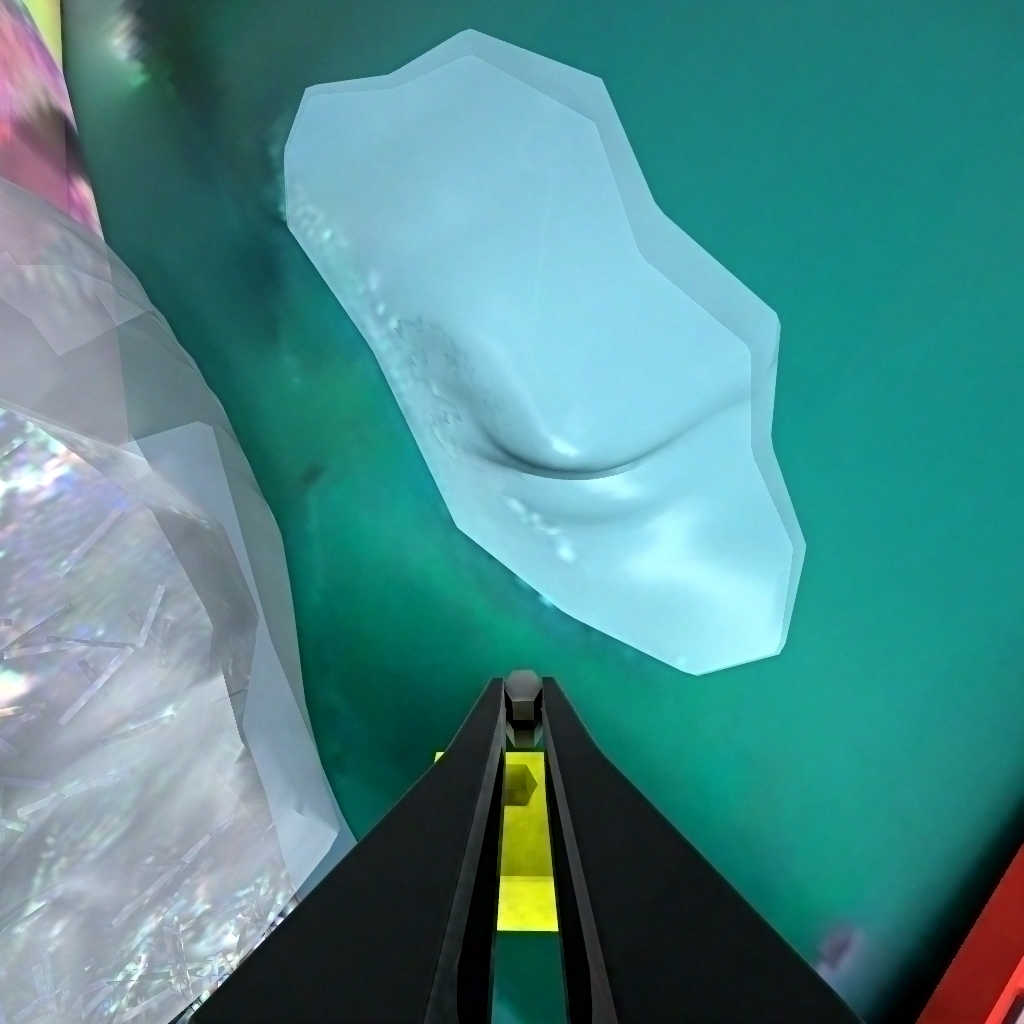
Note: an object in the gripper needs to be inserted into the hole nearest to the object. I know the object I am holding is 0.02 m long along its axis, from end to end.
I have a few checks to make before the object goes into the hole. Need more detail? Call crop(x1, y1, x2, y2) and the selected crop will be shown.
crop(400, 600, 640, 840)
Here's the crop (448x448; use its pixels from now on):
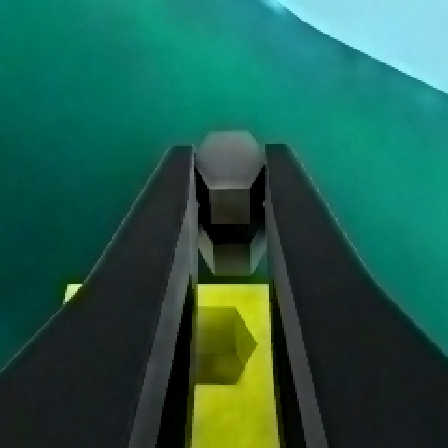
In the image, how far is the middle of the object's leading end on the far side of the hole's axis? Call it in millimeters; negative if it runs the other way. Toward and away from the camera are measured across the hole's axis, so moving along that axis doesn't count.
-0.5
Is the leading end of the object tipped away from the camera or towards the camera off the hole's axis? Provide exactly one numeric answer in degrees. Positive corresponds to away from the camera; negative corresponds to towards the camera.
5
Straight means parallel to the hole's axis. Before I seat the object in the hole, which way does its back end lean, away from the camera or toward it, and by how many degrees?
Toward the camera, by 5 degrees.
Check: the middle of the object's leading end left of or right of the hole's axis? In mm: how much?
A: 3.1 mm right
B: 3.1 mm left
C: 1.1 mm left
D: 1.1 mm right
A
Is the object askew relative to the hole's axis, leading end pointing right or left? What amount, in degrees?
right, 1 deg
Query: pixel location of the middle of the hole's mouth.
(214, 343)
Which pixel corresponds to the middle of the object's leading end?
(232, 248)
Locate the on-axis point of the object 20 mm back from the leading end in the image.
(229, 155)
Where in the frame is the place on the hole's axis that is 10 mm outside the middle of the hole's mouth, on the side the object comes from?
(212, 301)
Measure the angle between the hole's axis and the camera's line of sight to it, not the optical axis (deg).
32 deg
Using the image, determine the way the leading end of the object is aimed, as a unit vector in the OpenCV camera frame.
[0.04, 0.86, 0.51]
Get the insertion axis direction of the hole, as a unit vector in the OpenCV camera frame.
[0.03, 0.90, 0.44]
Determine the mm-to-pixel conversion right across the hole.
6.5
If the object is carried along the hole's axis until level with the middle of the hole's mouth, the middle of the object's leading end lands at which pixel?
(234, 346)
